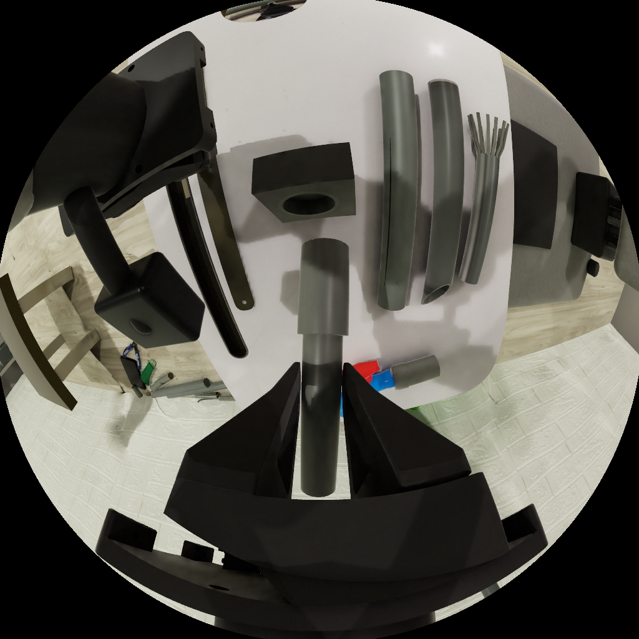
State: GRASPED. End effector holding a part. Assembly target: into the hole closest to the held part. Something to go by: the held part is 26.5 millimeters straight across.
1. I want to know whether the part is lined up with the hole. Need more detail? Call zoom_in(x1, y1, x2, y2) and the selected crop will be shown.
zoom_in(160, 160, 430, 430)
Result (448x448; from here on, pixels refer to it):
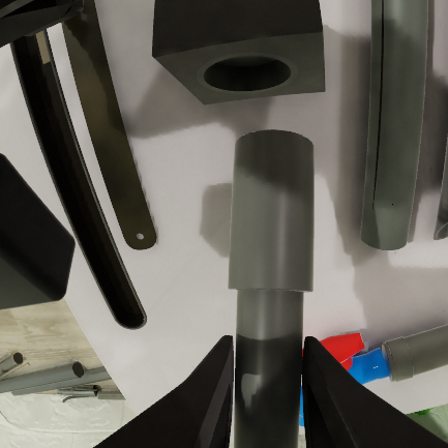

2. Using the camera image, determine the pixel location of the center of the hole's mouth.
(247, 75)

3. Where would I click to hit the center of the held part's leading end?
(274, 146)

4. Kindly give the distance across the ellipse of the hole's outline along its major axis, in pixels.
87

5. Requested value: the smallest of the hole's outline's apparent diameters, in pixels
35

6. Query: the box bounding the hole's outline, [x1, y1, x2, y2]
[203, 56, 290, 91]

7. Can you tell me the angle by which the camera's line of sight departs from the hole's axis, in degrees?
65

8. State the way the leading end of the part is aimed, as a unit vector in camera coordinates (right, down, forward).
[0.03, -0.99, 0.10]

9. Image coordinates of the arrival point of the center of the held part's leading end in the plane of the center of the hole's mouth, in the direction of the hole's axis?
(269, 73)

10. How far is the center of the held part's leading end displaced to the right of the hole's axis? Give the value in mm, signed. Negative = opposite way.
7.8

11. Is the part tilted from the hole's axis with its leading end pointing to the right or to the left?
right

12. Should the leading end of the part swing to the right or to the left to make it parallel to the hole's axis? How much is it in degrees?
5 degrees left

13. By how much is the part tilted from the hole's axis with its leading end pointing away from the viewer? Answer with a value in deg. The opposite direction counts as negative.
11

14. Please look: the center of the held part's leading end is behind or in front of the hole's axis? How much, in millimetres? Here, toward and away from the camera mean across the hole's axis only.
0.5 mm in front
